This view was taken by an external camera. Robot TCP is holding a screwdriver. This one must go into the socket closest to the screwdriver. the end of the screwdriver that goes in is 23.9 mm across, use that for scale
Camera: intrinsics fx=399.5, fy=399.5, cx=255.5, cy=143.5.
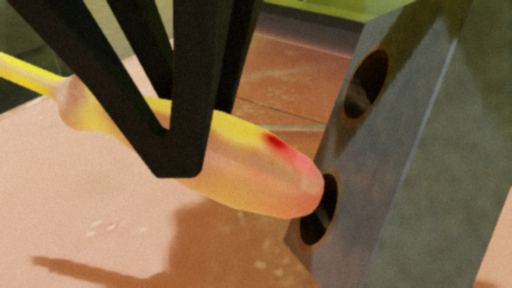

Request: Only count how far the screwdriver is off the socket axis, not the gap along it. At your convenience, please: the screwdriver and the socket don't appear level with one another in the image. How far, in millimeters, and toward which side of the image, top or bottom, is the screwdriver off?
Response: Toward the top, 4 mm
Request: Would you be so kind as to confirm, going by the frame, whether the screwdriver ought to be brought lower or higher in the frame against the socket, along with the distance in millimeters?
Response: Lower, 4 mm
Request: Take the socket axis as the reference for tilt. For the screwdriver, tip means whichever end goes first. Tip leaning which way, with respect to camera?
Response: Toward the camera.
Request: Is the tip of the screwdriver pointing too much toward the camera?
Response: Yes
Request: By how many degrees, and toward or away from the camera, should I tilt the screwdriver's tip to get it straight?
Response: 17 degrees, away from the camera.
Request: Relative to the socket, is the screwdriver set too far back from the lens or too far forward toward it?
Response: Too far forward toward the lens, 2 mm.
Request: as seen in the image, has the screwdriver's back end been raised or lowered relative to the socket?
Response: it's been raised.
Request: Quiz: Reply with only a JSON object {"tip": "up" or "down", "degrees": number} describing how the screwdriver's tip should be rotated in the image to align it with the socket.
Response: {"tip": "up", "degrees": 4}
